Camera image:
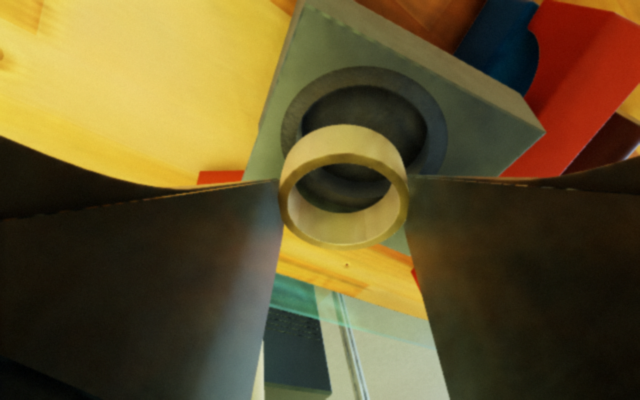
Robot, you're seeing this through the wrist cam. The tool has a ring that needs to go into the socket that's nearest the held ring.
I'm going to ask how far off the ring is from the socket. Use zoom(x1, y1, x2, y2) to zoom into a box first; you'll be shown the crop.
zoom(220, 20, 480, 280)
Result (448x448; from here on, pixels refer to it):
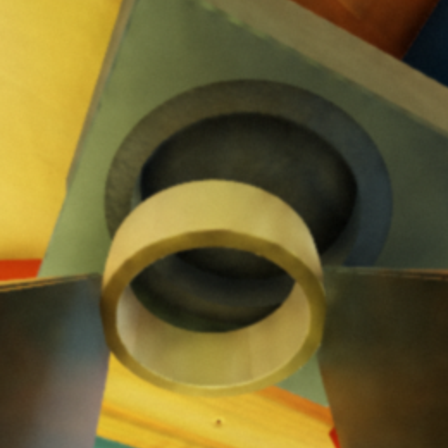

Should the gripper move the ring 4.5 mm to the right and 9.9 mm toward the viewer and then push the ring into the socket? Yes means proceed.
No. Swing the ring's tail end 6 deg to the left, pivoting on its leading end. Then make that move, and slide it straight in.

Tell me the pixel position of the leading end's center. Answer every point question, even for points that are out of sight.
(211, 271)

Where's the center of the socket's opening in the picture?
(242, 222)

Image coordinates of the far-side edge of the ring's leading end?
(203, 343)

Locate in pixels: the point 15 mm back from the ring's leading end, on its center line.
(212, 325)

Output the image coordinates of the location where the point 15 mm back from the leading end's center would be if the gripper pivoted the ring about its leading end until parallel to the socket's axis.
(203, 324)

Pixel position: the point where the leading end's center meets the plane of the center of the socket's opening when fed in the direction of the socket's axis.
(213, 262)
